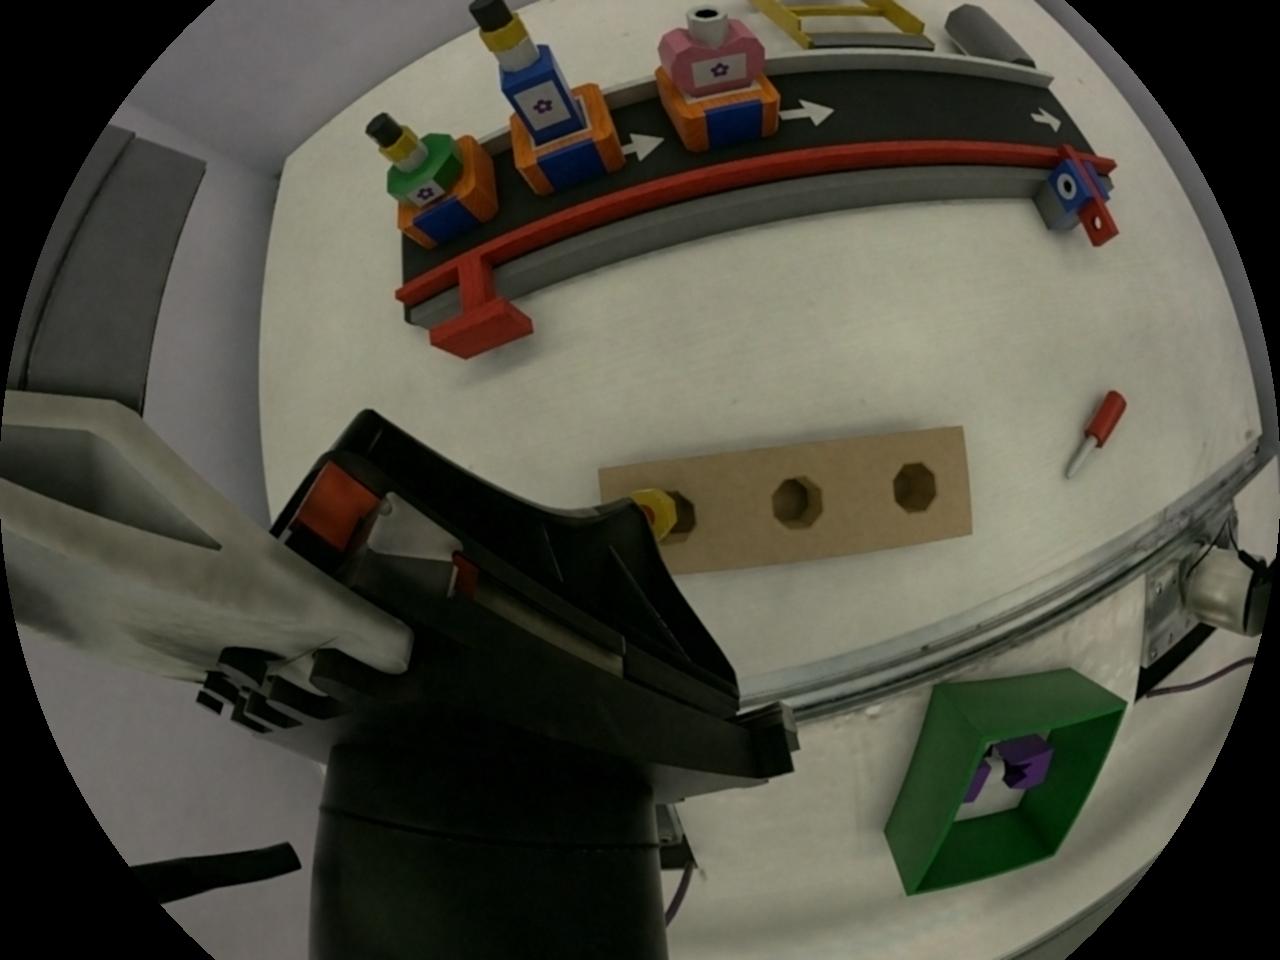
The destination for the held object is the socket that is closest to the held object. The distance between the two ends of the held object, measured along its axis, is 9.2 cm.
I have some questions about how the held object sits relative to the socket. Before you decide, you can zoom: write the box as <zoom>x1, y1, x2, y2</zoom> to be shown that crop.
<zoom>610, 430, 760, 580</zoom>
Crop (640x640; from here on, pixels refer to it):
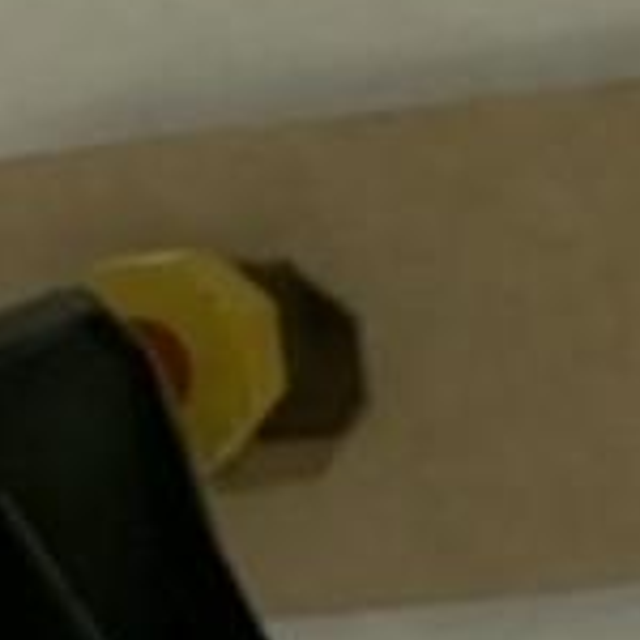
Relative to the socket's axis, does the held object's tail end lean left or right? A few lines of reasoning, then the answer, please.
Leading end at (233, 333)
20 mm back along its center line: (172, 358)
If it were straight, that would be at (204, 346)
The difference has a component of 32.5 px left
At about 9.83 px/mm, that's 32.5 / 9.83 = 3.3 mm
Its tail end leans asin(3.3 / 20) = 9° that way, so its leading end points right
=> left
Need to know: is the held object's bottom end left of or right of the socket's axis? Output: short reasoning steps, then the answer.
Leading end at (233, 333), socket at (254, 376)
Gap along the axis ≈ 4.0 mm
Pushed straight in, it lands at (238, 331)
Its miss has a component of 16.3 px left
Scale that way ≈ 8.8 px/mm
Offset = 16.3 / 8.8 = 1.9 mm
=> left
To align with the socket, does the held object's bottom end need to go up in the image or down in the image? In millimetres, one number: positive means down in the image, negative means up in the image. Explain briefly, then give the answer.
Leading end at (233, 333), socket at (254, 376)
Gap along the axis ≈ 4.0 mm
Pushed straight in, it lands at (238, 331)
Its miss has a component of 45.1 px up in the image
Scale that way ≈ 8.85 px/mm
Offset = 45.1 / 8.85 = 5.1 mm
=> +5.1
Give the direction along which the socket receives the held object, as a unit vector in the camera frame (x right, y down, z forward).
[0.20, 0.00, 0.98]
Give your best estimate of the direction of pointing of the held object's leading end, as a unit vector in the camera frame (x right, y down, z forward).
[0.35, -0.07, 0.93]
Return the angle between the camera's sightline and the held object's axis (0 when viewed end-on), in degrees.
19
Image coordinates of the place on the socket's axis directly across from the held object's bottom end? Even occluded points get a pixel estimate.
(249, 379)
